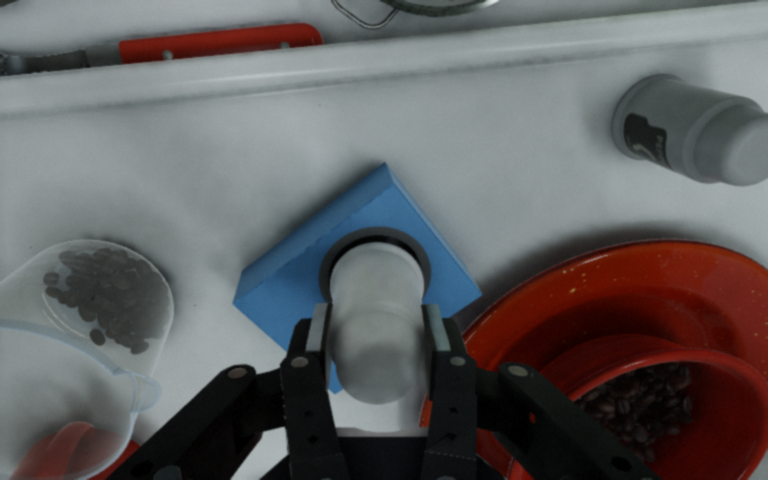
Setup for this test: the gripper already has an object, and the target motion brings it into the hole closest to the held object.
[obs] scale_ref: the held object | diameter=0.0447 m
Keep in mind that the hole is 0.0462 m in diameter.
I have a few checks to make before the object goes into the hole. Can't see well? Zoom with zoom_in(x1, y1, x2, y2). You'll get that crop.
zoom_in(210, 180, 480, 450)
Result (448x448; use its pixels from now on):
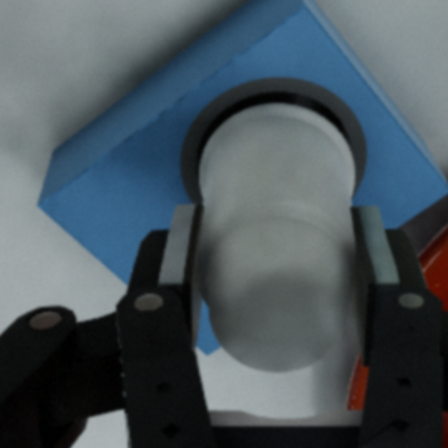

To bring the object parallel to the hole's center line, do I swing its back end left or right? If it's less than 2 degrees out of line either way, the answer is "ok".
Right

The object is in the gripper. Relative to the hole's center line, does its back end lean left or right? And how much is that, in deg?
Left, 5 degrees

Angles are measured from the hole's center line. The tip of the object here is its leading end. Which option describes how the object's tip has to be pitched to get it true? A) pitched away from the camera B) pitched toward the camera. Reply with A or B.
B
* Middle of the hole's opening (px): (274, 162)
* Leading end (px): (277, 173)
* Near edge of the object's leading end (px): (263, 102)
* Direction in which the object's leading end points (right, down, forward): [-0.02, -0.35, 0.94]
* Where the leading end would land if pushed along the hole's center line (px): (275, 164)
